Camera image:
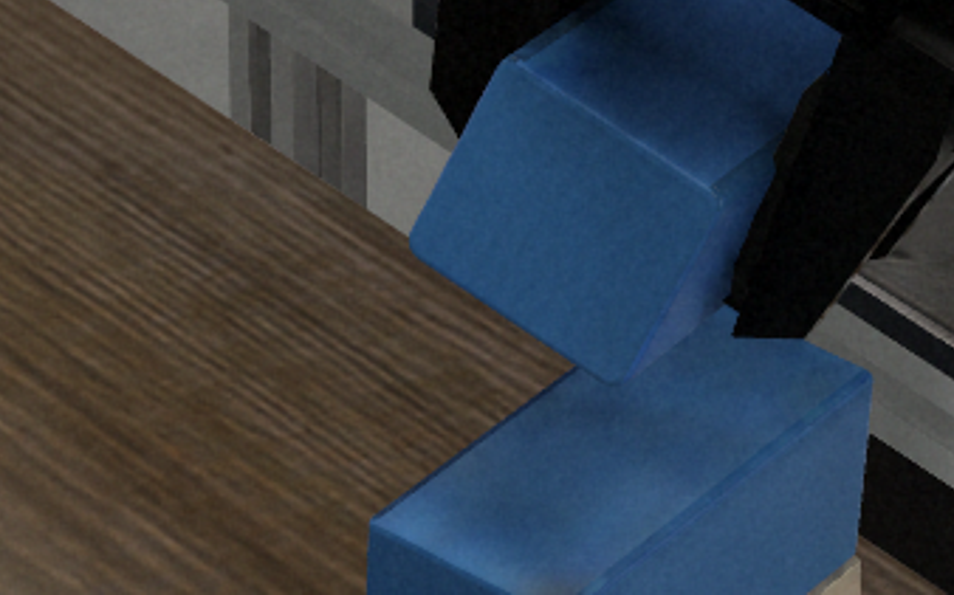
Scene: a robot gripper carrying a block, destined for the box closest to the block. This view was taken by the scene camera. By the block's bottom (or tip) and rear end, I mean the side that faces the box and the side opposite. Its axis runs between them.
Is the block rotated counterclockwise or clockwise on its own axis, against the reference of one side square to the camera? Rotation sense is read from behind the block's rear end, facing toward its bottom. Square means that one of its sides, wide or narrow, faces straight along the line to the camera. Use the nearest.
Clockwise
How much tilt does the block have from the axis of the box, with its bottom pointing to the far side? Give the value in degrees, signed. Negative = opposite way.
-4
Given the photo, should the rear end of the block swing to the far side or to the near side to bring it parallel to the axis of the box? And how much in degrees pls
Near side, 4°
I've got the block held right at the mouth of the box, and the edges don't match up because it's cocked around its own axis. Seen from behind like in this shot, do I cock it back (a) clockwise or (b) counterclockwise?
a
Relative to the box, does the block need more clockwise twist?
Yes.
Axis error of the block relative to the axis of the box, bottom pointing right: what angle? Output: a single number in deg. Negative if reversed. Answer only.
-21
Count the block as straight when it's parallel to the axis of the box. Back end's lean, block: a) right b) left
a
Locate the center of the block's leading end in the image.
(629, 232)
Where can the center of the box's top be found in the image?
(625, 441)
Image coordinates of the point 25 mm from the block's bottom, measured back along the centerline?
(712, 63)
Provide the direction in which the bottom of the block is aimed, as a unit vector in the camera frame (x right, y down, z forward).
[-0.38, 0.78, 0.50]
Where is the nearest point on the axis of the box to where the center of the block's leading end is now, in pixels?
(631, 231)
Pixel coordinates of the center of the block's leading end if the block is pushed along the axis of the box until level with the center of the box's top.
(623, 442)
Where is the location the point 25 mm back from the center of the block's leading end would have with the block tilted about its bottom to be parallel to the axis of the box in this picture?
(633, 56)
